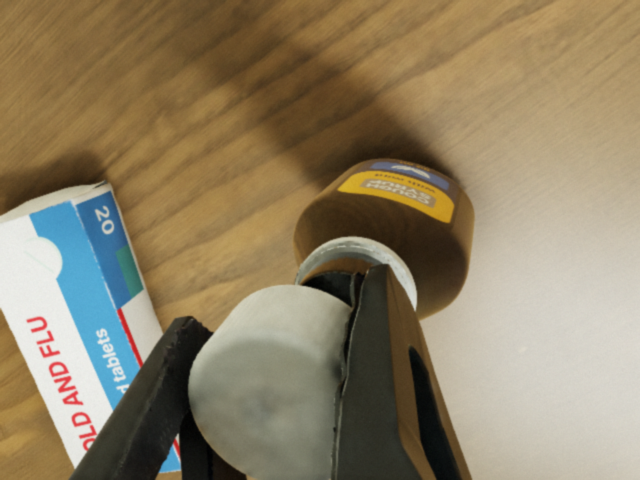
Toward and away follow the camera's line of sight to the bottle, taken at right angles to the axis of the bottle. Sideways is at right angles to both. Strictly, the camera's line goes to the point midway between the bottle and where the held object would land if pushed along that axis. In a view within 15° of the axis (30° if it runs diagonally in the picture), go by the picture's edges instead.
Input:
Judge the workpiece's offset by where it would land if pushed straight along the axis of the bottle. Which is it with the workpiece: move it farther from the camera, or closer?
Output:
Move it farther from the camera, 5.9 mm.

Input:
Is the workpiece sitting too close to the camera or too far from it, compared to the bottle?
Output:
Too close

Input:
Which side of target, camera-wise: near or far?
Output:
Near.

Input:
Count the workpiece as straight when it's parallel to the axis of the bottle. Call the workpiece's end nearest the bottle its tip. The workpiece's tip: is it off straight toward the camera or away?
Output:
Toward, by 5.3°.
